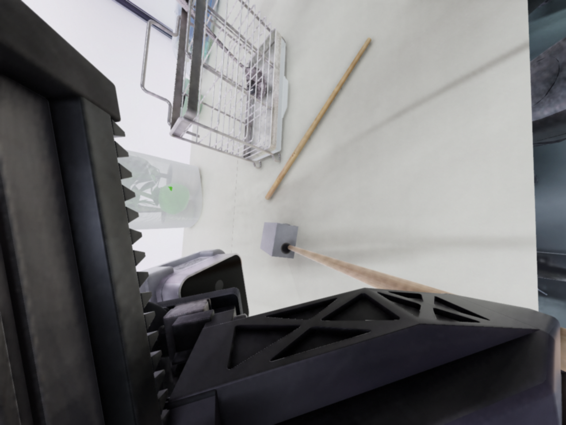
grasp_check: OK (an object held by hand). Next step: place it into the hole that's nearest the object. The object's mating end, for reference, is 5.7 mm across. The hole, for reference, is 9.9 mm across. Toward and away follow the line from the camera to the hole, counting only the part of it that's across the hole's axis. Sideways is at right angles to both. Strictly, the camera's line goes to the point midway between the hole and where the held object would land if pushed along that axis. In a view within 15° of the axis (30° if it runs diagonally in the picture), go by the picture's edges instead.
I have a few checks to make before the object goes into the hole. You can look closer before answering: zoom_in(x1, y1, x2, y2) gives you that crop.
zoom_in(250, 200, 350, 300)
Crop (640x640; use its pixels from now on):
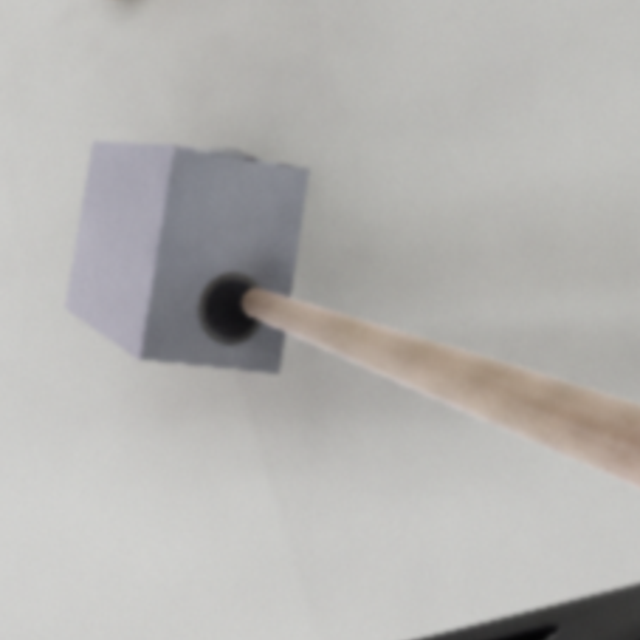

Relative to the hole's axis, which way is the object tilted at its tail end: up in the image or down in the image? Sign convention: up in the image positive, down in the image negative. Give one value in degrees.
0

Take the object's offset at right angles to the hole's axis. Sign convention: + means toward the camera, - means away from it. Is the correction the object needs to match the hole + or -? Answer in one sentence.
The correction is +.
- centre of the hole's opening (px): (232,308)
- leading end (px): (254,302)
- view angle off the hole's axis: 23°
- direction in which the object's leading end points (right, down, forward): [-0.34, 0.05, 0.94]
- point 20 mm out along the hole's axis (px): (278,328)
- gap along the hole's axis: 3.5 mm
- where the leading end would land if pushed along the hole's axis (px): (246,299)
